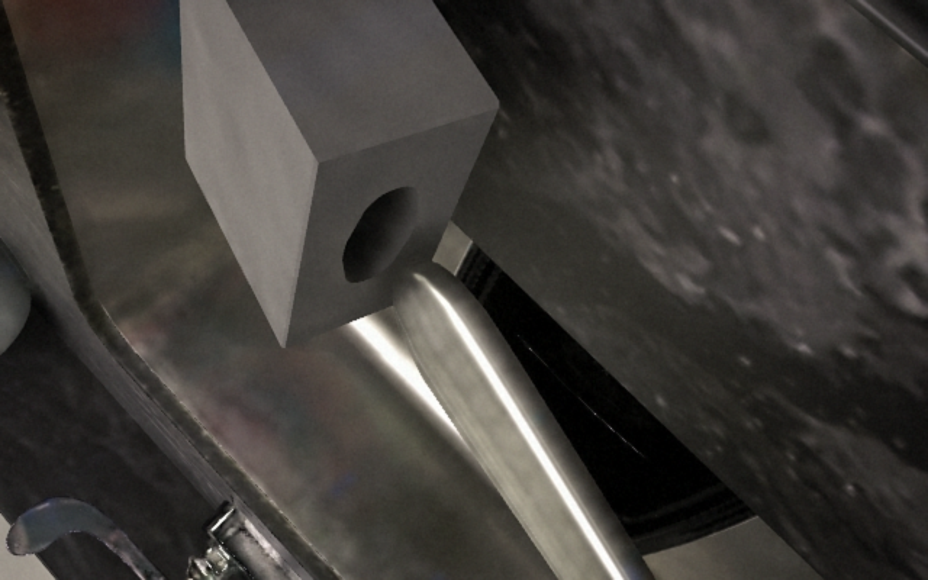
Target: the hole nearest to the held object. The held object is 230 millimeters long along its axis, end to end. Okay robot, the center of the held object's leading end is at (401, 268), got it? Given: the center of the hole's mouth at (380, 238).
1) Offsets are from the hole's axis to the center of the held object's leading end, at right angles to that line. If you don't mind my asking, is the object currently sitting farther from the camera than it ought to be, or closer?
farther

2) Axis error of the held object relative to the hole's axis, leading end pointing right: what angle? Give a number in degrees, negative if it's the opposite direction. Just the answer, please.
-3.2
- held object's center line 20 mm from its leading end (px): (481, 389)
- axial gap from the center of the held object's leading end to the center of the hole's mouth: 1.7 mm
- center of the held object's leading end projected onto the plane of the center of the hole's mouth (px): (395, 258)
